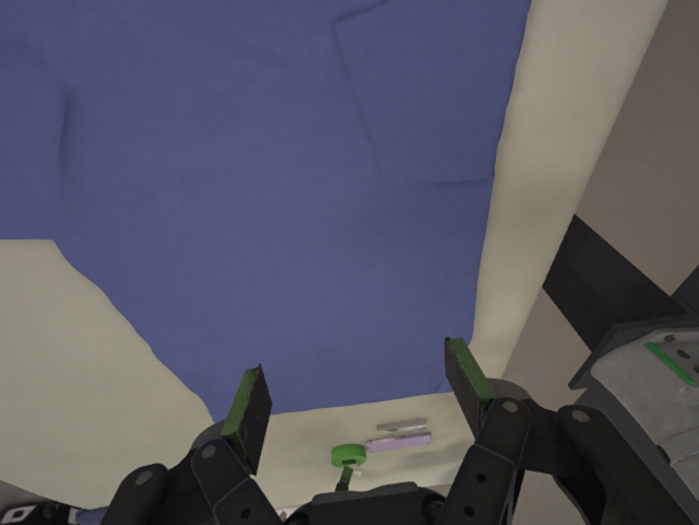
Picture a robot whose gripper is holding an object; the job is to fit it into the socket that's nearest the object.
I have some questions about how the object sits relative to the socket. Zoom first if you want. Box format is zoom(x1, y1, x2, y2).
zoom(290, 390, 400, 500)
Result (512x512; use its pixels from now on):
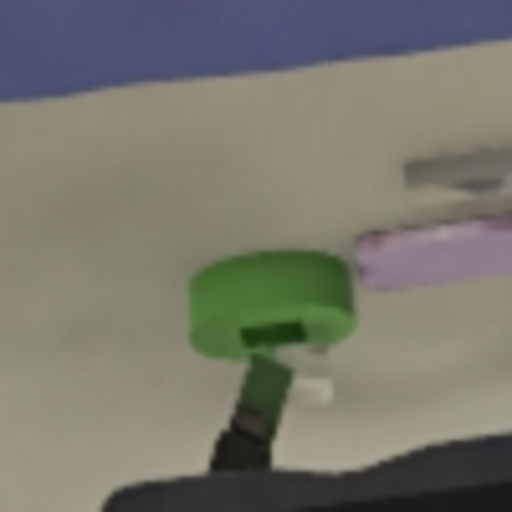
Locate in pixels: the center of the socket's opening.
(273, 334)
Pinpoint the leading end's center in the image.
(300, 352)
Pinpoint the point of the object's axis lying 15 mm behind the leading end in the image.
(303, 385)
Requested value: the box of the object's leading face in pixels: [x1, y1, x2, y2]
[273, 340, 326, 364]
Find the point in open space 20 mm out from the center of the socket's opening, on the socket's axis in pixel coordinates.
(276, 378)
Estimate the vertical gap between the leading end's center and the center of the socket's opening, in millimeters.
8
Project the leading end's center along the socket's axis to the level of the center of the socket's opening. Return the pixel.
(298, 335)
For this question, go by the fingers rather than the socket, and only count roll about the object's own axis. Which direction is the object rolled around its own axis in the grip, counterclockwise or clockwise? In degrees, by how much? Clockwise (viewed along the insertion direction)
Unclear from this view: somewhere between 16.0 deg clockwise and 26.0 deg counterclockwise. A closer look or another angle would help.
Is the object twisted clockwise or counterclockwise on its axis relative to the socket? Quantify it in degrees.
Unclear from this view: probably between 22.0 deg clockwise and 20.0 deg counterclockwise. A closer look or another angle would help.
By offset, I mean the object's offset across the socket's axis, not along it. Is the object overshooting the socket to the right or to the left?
right
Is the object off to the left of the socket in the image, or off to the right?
It's off to the right.
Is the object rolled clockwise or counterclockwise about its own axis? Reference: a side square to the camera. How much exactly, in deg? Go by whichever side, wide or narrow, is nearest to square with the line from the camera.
Hard to tell from this view: probably between 30.0 deg clockwise and 12.0 deg counterclockwise. I'd look again from closer, or from another side.
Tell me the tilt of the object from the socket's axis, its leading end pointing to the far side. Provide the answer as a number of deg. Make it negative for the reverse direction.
-0.3
